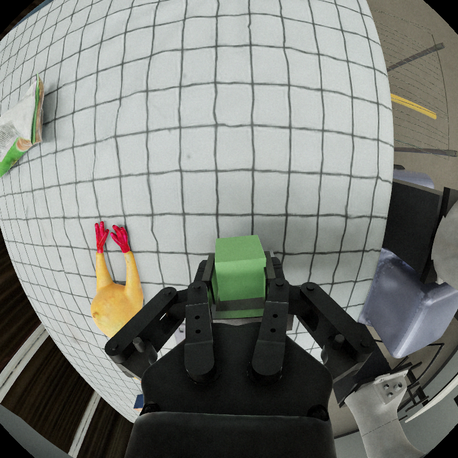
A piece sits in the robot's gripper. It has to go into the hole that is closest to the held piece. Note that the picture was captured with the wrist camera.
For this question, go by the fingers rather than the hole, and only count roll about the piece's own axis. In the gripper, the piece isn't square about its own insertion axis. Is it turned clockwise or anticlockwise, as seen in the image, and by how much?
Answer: anticlockwise, 5.5°
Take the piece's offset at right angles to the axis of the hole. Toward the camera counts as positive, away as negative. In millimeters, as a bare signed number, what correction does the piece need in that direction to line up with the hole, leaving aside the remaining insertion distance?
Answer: 4
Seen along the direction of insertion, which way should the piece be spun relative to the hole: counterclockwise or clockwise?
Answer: It should be spun clockwise.
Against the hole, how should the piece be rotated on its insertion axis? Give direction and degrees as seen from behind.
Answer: Clockwise 3.5°
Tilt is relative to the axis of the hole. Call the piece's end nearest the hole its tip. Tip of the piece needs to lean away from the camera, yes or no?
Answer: No
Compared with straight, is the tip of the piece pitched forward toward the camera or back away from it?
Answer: The tip is pitched back away from the camera.
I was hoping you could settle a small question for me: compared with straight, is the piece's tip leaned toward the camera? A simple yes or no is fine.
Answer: No
